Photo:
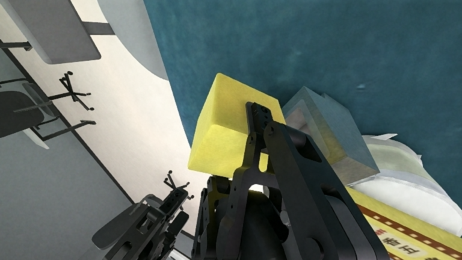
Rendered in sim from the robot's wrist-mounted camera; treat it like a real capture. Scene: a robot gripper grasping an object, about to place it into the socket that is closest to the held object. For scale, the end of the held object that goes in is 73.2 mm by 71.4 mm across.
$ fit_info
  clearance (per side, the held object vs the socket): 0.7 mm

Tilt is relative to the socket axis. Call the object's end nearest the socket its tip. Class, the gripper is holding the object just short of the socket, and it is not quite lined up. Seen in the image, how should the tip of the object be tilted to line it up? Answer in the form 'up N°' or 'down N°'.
down 3°
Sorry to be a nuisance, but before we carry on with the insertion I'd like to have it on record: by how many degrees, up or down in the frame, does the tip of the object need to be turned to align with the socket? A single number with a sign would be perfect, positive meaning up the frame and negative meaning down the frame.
-3°
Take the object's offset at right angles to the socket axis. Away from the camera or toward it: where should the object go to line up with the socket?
Away from it
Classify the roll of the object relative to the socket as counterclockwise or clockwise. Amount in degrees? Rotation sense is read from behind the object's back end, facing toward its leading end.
Clockwise, 1°
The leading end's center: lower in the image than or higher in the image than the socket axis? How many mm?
Lower, 6.5 mm
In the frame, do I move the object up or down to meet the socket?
up
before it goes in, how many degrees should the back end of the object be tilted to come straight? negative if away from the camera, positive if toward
-4°
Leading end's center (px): (263,141)
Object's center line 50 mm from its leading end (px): (224,126)
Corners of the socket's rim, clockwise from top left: (263,139), (299,106), (320,152), (269,182)
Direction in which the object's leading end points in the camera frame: [0.89, 0.31, 0.34]
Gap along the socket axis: 32.9 mm
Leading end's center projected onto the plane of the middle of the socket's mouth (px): (286,150)
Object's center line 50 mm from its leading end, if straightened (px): (224,124)
